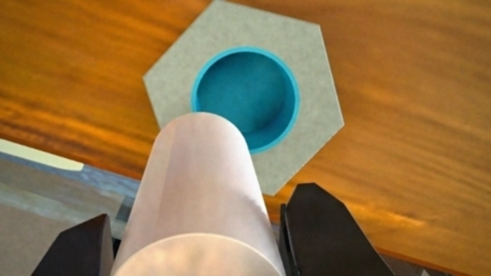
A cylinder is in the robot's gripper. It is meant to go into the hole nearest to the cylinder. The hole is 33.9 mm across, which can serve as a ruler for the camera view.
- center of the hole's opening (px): (245,101)
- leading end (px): (200,159)
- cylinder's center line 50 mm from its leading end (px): (199,224)
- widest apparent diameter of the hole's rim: 100 px
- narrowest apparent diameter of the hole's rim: 98 px
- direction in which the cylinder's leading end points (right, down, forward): [-0.07, -0.25, 0.97]
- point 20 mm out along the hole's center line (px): (250,112)
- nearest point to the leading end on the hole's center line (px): (250,113)
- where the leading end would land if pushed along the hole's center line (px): (200,142)
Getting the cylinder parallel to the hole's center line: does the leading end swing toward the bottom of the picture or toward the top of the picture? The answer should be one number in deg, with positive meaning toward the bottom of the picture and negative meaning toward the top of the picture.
1
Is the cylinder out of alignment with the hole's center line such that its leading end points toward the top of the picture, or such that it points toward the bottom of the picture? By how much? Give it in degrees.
up, 1°
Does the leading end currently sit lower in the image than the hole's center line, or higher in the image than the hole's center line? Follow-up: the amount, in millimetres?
lower, 14.1 mm
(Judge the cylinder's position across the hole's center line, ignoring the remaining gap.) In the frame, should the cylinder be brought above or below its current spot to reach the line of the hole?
Above
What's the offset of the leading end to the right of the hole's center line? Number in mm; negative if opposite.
-15.5
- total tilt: 1°
